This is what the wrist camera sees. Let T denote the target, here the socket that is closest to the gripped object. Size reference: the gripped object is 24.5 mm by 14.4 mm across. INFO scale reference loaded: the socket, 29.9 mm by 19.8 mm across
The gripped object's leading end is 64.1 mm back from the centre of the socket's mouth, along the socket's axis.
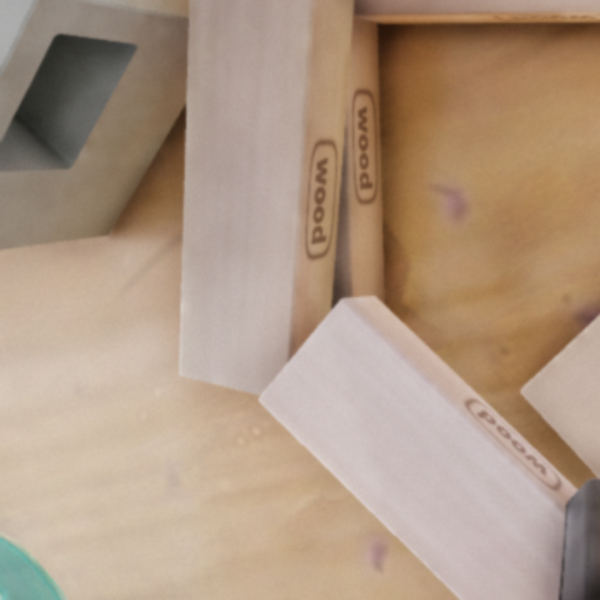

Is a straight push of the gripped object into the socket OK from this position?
Not yet. Turn the gripped object 9.2° counterclockwise, as seen from its tail end. Then guide it straight in.
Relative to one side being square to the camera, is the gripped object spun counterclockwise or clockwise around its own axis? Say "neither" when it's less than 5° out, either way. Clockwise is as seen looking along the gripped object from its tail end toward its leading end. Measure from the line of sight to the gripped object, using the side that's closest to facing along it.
counterclockwise
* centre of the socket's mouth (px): (64, 107)
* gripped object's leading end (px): (316, 345)
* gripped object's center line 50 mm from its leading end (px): (518, 541)
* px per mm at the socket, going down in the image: 5.6
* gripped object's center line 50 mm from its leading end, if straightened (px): (522, 537)
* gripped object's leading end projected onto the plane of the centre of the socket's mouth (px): (63, 109)
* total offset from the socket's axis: 0.6 mm
